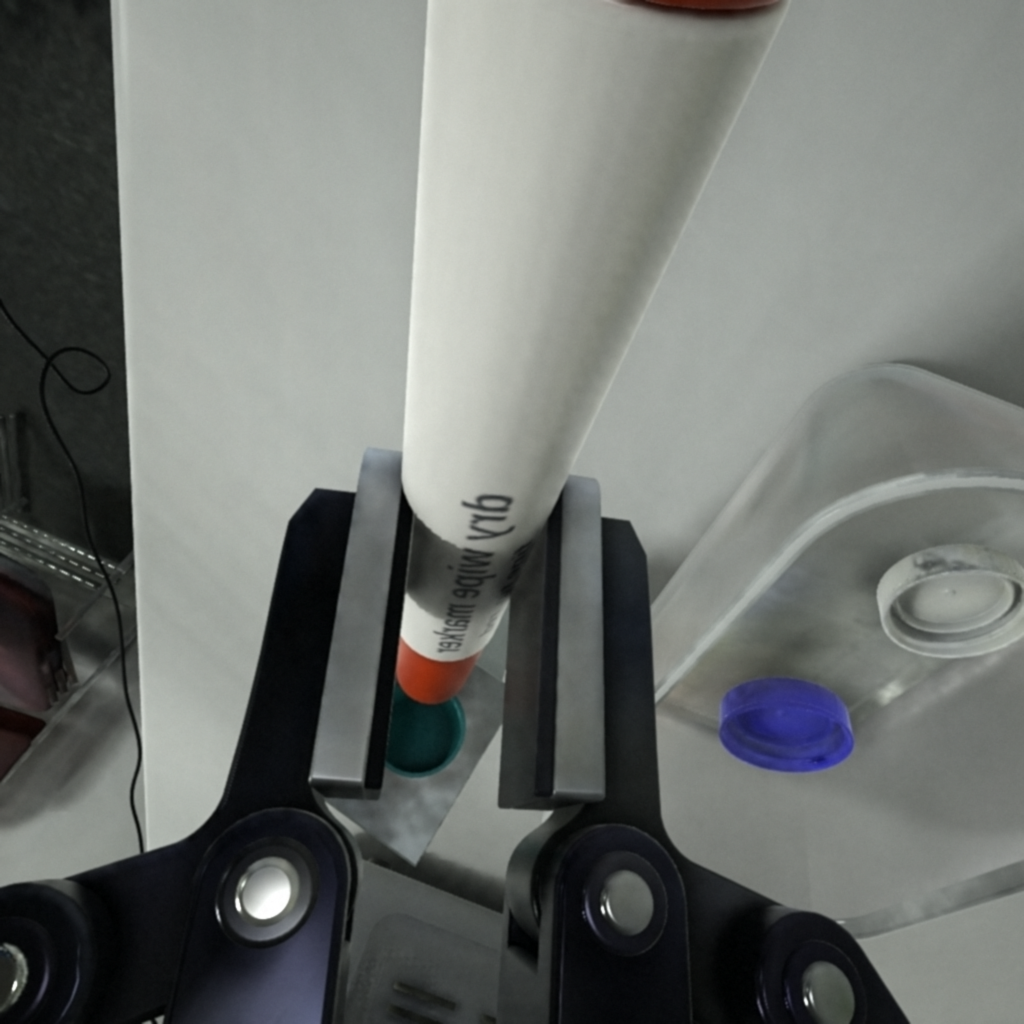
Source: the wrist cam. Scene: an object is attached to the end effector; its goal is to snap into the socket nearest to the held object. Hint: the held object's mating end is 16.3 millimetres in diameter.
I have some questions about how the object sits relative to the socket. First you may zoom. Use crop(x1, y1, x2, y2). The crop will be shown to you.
crop(300, 530, 570, 800)
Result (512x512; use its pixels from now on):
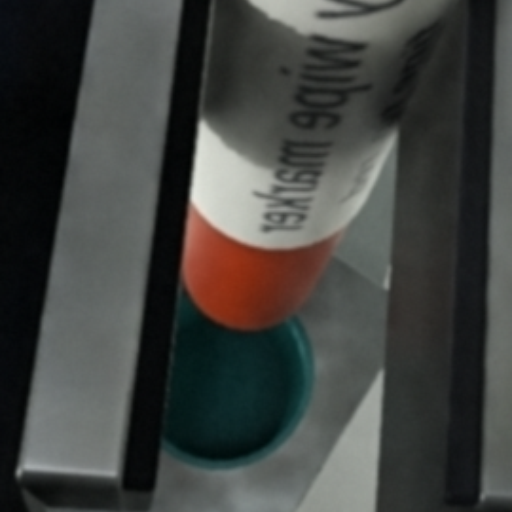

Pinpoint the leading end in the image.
[250, 262]

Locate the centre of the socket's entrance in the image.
[223, 371]

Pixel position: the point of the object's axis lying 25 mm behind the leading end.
[269, 191]

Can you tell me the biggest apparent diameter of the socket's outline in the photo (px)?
175

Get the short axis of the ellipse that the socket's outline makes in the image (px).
165

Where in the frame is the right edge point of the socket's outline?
[306, 373]

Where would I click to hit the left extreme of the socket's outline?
[138, 369]

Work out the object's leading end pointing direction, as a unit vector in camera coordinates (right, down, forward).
[-0.18, 0.49, 0.85]

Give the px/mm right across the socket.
8.9

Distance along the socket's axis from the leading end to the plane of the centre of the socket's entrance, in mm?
Unclear from nearly end-on: about 0 to 14 mm. A look from the side would settle it.

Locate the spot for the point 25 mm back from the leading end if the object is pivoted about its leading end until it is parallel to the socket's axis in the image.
[269, 206]

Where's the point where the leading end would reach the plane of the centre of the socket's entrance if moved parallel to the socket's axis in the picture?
[248, 269]

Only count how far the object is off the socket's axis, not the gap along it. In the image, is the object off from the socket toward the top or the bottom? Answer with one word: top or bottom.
top

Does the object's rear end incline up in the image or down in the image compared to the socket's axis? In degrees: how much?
3° up

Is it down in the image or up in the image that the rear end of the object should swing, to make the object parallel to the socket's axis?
Down

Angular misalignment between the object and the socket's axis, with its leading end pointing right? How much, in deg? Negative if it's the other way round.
0
